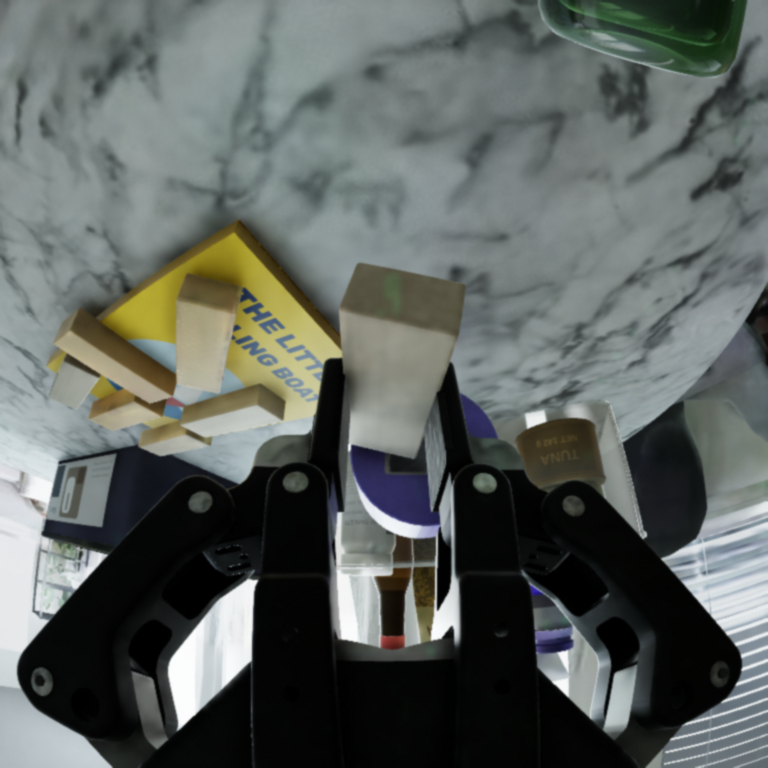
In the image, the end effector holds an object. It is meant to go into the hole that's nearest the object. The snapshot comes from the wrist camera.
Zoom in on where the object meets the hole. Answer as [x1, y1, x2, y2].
[200, 260, 500, 560]
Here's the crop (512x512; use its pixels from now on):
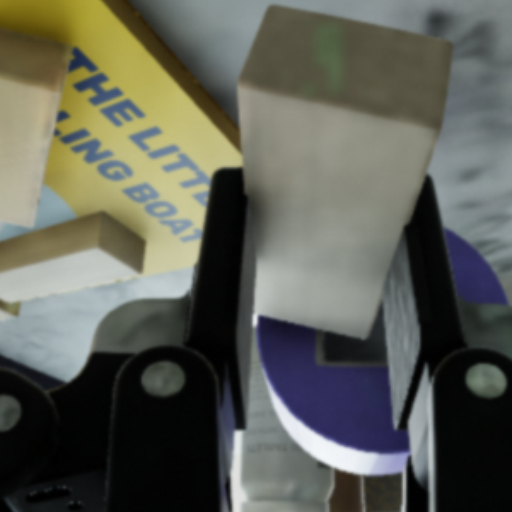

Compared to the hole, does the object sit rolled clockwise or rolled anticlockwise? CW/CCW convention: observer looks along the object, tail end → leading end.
Clockwise

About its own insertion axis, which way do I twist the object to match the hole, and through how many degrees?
Counterclockwise, through 11.7 degrees.

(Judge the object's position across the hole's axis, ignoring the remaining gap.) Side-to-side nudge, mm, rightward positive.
15.5 mm

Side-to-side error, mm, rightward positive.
-15.5 mm

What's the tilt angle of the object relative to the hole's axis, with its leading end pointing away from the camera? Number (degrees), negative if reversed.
-0.9

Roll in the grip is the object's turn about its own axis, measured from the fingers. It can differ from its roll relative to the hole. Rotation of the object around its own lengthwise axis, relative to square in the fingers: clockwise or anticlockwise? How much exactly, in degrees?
Clockwise, 12.6°

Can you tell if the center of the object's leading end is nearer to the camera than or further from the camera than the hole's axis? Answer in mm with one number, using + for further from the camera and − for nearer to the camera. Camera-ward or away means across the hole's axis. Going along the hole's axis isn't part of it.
3.8

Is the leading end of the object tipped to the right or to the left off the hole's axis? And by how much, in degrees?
Left, 3.2°

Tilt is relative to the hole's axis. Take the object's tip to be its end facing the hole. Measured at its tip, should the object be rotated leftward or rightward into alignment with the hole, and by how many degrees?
Rightward, 3.2°

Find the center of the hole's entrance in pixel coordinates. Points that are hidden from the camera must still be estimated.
(386, 324)

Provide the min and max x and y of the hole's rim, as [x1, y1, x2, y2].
[322, 286, 451, 362]

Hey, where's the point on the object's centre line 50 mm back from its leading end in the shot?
(335, 169)

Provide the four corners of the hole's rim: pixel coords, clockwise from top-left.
(324, 286), (447, 287), (451, 362), (322, 361)

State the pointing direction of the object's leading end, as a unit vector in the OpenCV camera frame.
[-0.05, 0.50, 0.87]

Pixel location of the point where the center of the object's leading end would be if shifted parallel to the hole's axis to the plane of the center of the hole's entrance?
(317, 299)

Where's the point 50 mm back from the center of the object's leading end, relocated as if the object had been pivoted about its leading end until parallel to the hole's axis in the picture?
(316, 171)
